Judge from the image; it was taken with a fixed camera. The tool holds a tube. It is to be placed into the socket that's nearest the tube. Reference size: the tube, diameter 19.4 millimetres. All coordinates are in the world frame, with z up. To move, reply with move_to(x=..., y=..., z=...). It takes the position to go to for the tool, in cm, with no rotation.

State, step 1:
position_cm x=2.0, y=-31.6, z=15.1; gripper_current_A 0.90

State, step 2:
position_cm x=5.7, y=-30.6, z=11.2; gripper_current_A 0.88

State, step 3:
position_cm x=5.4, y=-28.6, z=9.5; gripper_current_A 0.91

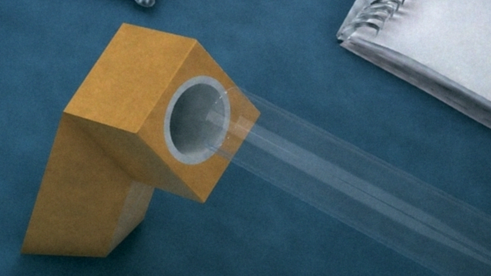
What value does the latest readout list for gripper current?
0.91 A
